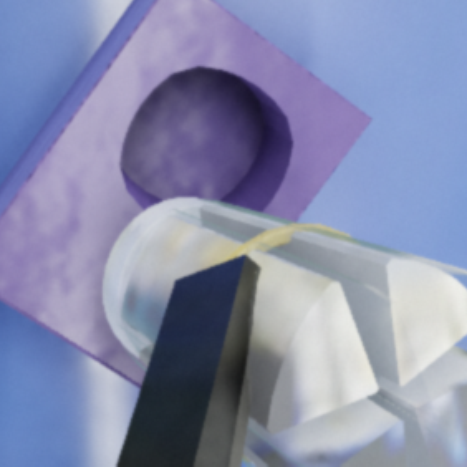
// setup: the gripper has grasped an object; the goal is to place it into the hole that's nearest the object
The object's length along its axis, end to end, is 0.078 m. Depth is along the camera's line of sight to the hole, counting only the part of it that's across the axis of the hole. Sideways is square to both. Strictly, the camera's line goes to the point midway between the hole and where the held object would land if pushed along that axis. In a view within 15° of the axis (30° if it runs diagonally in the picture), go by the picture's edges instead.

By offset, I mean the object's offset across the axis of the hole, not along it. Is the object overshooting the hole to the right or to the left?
left
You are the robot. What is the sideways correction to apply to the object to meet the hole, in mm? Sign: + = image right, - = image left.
+20 mm
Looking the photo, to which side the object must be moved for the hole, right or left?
Right
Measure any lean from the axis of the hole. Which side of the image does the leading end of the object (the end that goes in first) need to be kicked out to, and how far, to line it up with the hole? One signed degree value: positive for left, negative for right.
-19°
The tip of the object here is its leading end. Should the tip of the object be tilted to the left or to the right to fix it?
The tip should be tilted to the right.
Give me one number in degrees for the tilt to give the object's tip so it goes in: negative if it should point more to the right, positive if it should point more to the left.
-19°
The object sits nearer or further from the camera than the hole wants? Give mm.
Further, 15 mm.
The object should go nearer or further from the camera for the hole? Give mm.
Nearer, 15 mm.
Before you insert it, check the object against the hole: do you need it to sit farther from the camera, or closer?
Closer
